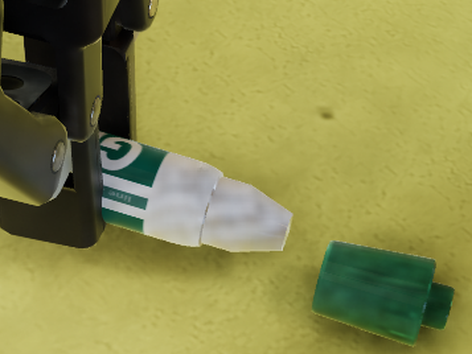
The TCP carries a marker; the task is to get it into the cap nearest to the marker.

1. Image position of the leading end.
[287, 232]
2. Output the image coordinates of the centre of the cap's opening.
[321, 276]
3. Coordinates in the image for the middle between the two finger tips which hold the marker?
[70, 192]
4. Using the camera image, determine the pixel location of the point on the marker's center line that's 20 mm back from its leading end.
[194, 204]
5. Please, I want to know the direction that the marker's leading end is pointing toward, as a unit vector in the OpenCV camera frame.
[0.96, 0.29, 0.01]
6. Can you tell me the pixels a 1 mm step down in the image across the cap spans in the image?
4.7
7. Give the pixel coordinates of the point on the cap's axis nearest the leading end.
[282, 265]
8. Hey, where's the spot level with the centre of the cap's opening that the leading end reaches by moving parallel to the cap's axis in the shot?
[327, 242]
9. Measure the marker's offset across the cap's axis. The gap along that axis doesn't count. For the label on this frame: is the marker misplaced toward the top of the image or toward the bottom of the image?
Top
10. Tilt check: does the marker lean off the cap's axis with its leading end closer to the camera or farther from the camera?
Farther
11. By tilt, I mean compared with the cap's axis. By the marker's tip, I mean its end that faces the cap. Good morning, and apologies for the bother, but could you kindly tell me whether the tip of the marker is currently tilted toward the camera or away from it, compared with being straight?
Away
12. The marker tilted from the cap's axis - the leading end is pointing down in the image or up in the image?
Down
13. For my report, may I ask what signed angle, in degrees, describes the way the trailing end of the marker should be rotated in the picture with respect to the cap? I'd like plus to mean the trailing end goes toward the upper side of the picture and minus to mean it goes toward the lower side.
-2.2°
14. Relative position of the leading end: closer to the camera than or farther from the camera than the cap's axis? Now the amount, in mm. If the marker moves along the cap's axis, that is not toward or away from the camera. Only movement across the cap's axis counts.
Can't tell exactly from this view: somewhere between 22.0 mm closer and 6.0 mm closer. A closer look or another angle would help.
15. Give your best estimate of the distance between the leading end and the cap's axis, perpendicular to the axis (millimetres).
10.7
